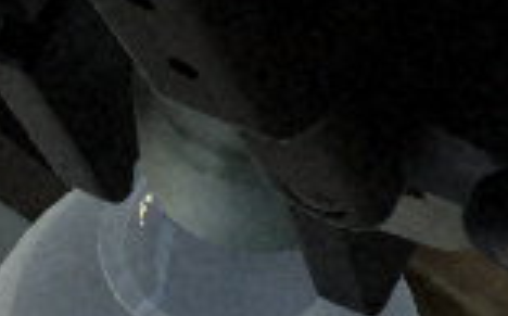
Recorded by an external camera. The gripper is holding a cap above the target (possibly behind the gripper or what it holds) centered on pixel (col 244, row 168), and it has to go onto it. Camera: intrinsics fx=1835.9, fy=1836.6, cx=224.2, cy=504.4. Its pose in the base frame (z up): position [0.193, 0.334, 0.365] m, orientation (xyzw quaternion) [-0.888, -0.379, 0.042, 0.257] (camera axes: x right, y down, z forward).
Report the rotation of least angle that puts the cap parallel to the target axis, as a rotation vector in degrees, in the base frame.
[-9, 2, 0]
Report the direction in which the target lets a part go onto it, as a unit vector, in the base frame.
[0.00, 0.00, -1.00]
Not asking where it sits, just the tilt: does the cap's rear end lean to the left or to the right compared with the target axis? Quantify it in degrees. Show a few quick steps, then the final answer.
Bottom at (265, 145)
10 mm back along its center line: (265, 86)
If it were straight, that would be at (279, 80)
The difference has a component of 12.5 px to the left
At about 9.78 px/mm, that's 12.5 / 9.78 = 1.3 mm
Its rear end leans asin(1.3 / 10) = 7° that way, so its bottom points to the right
Answer: 7 degrees left
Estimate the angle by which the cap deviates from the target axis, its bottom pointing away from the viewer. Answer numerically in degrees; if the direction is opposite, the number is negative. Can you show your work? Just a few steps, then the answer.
Bottom at (265, 145)
10 mm back along its center line: (265, 86)
If it were straight, that would be at (279, 80)
The difference has a component of 7.9 px toward the viewer
At about 7.33 px/mm, that's 7.9 / 7.33 = 1.1 mm
Its rear end leans asin(1.1 / 10) = 6° that way, so its bottom points away from the viewer
Answer: +6
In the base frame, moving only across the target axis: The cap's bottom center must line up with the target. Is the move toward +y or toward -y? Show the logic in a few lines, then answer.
Move to the right ≈ -1.7 mm, along [0.82, 0.57, 0.00]
Move away from the viewer ≈ -1.1 mm, along [-0.57, 0.82, 0.00]
y: -1.7 × 0.57 + -1.1 × 0.82 = -1.9 mm
Answer: -y
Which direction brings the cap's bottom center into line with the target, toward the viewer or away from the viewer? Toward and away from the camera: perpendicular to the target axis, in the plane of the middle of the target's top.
toward
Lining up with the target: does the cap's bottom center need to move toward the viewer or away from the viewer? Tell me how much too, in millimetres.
1.1 mm toward
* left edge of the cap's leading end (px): (141, 128)
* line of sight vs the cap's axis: 36 degrees
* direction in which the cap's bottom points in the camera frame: [0.02, 0.42, 0.91]
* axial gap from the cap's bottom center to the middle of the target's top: 3.1 mm
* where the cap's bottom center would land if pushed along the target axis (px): (261, 163)
